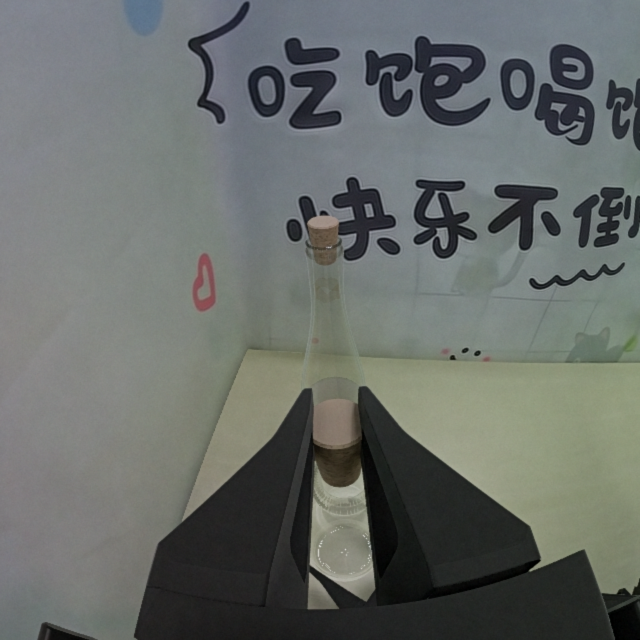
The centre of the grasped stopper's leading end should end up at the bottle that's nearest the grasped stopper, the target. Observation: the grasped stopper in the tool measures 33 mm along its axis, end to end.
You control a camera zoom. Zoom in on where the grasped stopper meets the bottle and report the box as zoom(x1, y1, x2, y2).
zoom(280, 400, 430, 550)
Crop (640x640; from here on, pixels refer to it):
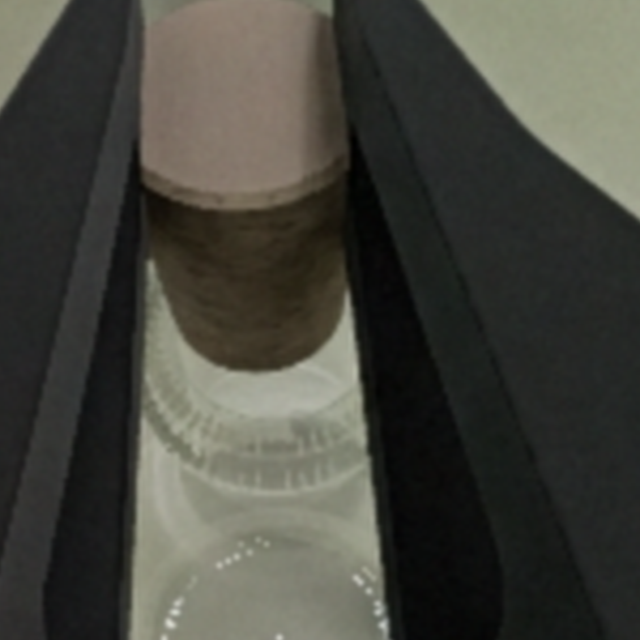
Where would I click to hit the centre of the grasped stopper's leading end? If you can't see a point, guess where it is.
(258, 304)
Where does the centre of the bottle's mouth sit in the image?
(275, 317)
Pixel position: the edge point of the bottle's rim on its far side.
(272, 220)
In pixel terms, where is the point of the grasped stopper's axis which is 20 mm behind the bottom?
(249, 186)
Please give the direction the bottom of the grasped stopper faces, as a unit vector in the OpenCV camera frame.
[0.09, 0.85, 0.52]
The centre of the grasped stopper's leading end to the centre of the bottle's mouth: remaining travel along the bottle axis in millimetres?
5 mm
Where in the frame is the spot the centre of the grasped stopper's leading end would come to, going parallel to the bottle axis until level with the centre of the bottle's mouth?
(259, 320)
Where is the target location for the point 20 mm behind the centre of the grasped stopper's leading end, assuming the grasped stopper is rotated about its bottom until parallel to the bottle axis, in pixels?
(255, 220)
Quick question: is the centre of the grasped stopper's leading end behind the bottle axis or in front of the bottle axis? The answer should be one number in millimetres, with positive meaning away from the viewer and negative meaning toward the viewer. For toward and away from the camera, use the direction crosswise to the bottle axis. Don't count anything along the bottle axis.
0
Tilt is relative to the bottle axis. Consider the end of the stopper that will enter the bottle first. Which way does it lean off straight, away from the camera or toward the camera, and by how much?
Toward the camera, 10°
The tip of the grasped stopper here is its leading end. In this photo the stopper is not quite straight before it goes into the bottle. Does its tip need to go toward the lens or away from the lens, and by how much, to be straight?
Away from the lens, 10°
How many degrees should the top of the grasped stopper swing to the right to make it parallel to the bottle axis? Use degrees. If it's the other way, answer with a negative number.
1
